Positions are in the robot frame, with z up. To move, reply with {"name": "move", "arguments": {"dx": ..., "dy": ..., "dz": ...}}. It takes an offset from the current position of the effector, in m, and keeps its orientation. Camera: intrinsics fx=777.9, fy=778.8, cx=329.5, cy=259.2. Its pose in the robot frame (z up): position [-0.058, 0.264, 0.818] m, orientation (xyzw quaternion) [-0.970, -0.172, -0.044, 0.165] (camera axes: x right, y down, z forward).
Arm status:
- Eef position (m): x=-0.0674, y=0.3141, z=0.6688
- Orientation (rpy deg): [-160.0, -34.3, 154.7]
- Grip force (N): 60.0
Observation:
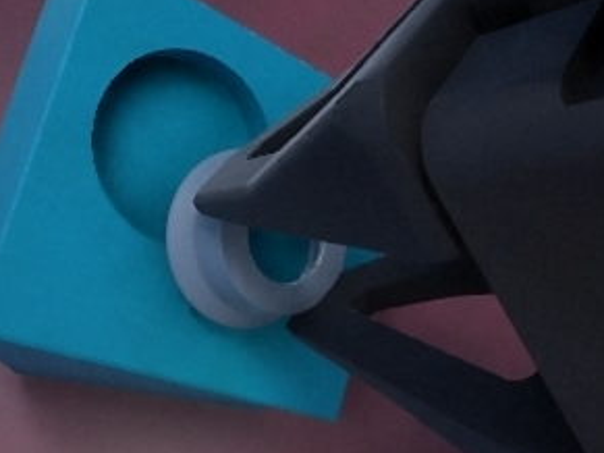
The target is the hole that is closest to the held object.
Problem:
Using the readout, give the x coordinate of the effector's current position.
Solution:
-0.0674 m
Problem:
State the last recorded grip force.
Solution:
60.0 N
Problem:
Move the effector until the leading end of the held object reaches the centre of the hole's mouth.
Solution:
{"name": "move", "arguments": {"dx": -0.0172, "dy": 0.0109, "dz": 0.0091}}
